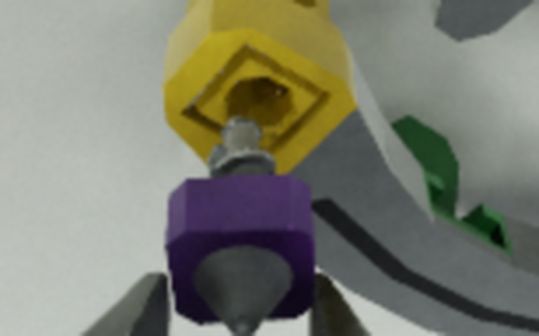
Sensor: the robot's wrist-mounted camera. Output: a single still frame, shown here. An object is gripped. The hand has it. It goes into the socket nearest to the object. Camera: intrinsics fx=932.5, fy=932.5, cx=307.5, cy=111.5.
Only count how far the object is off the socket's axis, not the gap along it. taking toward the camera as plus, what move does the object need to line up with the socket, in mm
-3.0 mm
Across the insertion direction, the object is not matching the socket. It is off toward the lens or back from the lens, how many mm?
Toward the lens, 3.0 mm.
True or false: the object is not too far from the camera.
True
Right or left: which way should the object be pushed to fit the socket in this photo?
It should be pushed to the right.
